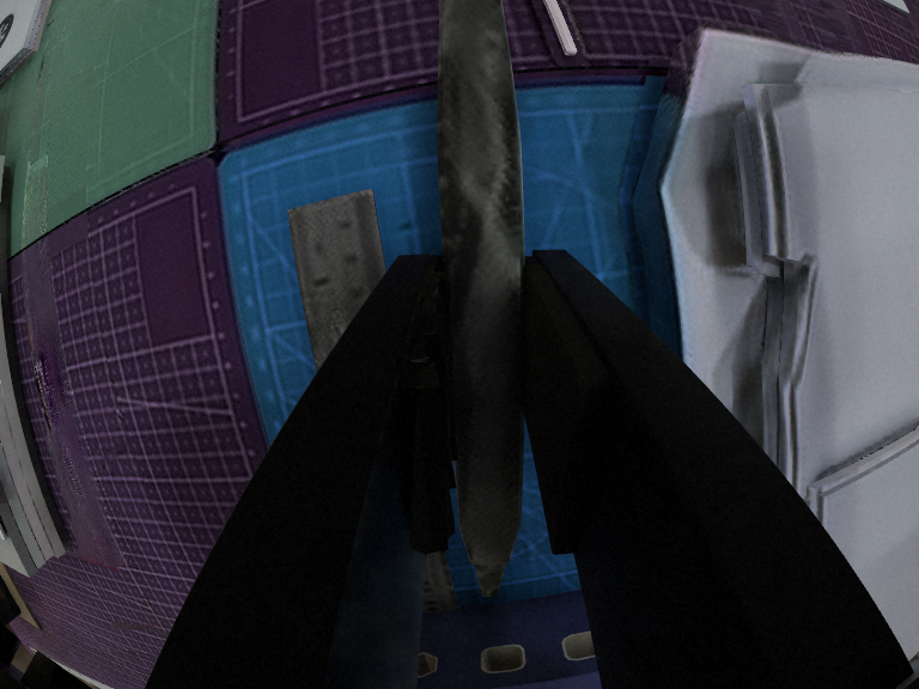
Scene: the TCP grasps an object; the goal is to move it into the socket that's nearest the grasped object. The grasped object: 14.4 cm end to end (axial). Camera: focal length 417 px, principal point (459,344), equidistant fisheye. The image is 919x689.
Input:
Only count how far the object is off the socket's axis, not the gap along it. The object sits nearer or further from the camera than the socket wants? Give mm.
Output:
Nearer, 1.9 mm.
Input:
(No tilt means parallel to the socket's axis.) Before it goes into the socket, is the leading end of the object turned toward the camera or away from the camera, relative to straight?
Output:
away
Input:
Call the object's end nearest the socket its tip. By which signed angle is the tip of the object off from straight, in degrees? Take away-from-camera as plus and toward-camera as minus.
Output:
+8.7°
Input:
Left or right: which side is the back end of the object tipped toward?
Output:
Right
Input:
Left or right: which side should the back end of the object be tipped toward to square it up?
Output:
Left
